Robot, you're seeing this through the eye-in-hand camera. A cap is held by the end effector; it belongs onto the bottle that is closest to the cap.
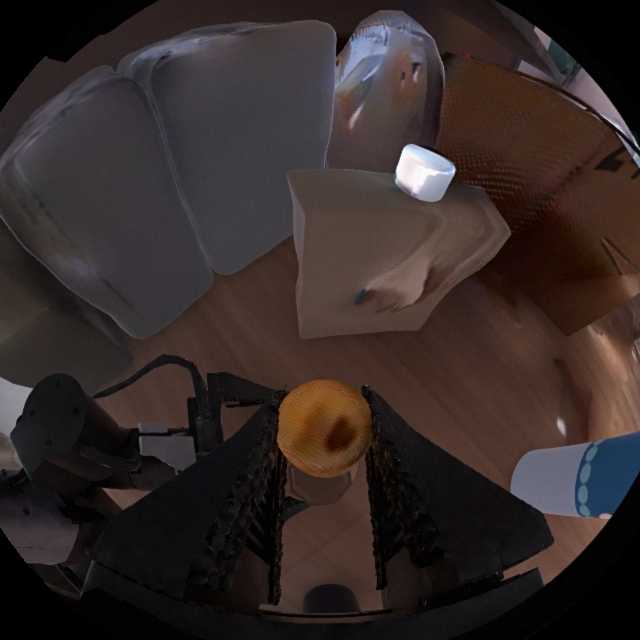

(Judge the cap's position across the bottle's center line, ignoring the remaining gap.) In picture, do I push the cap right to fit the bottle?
No
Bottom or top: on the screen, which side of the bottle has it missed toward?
top
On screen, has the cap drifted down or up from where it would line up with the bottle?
Up
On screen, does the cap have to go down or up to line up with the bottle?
Down
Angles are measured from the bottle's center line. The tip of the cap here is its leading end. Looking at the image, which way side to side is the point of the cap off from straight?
Right
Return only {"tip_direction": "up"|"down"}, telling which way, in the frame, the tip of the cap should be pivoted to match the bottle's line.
{"tip_direction": "up"}
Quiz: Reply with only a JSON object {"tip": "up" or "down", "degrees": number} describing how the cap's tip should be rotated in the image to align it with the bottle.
{"tip": "up", "degrees": 14}
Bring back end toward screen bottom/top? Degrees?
Toward screen bottom, 14°
